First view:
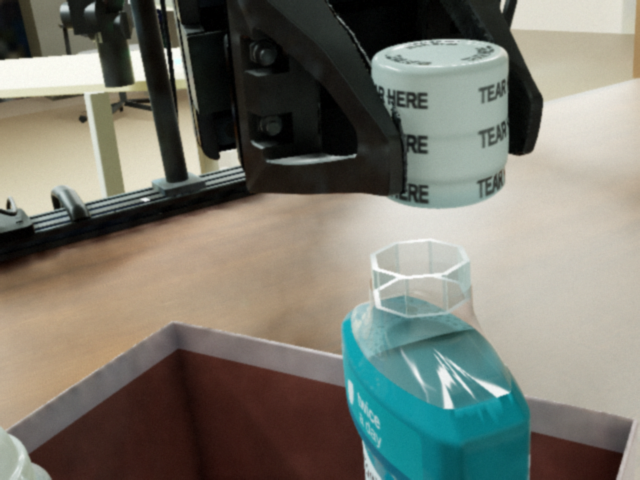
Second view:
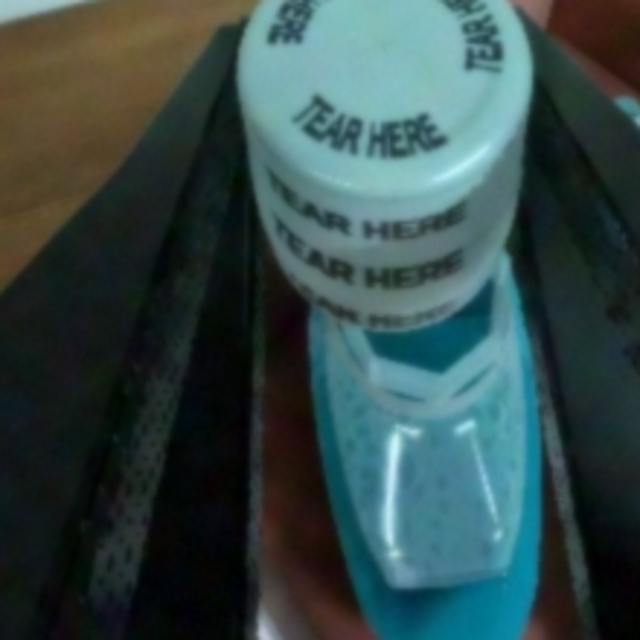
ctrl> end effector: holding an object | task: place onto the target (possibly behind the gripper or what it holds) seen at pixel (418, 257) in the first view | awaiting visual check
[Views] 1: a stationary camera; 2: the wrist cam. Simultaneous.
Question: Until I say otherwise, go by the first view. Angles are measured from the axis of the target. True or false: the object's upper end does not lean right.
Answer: false
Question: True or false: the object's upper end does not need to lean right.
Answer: true
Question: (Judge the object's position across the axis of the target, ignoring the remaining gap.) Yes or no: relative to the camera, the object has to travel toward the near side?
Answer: No
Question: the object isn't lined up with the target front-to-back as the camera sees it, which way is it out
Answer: forward, toward the camera
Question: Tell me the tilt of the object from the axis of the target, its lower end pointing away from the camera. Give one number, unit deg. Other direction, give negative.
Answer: 5
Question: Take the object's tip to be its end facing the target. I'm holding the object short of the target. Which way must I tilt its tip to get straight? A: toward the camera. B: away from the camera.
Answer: A
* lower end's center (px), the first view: (439, 184)
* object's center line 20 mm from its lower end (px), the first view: (439, 105)
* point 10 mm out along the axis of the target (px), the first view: (416, 221)
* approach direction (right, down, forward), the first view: [0.09, 0.93, 0.36]
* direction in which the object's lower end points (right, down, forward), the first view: [0.07, 0.89, 0.44]
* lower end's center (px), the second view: (386, 194)
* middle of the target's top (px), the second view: (422, 276)
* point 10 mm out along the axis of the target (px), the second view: (424, 253)
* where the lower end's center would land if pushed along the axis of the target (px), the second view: (388, 247)
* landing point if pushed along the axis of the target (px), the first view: (442, 259)
